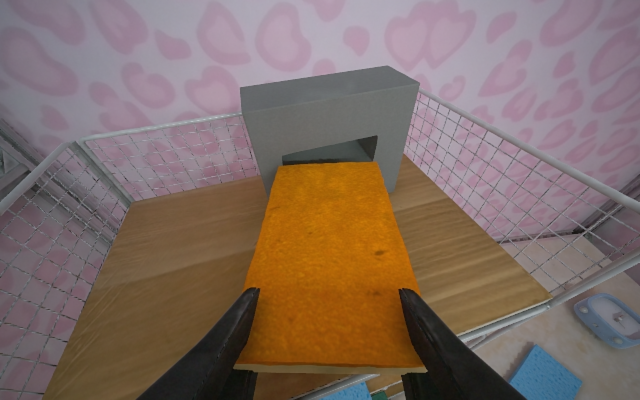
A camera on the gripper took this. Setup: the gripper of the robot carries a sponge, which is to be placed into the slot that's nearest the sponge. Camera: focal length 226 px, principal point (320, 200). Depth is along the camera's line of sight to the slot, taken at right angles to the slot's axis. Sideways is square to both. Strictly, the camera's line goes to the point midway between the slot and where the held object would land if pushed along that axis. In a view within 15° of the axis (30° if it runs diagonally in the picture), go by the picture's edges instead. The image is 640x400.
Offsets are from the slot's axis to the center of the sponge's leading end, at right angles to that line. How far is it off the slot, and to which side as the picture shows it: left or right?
7.5 mm to the left
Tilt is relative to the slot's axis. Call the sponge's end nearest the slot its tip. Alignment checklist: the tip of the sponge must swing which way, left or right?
left
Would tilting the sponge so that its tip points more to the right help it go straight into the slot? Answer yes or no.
no
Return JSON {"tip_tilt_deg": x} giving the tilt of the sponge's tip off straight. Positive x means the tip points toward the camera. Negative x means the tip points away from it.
{"tip_tilt_deg": -10}
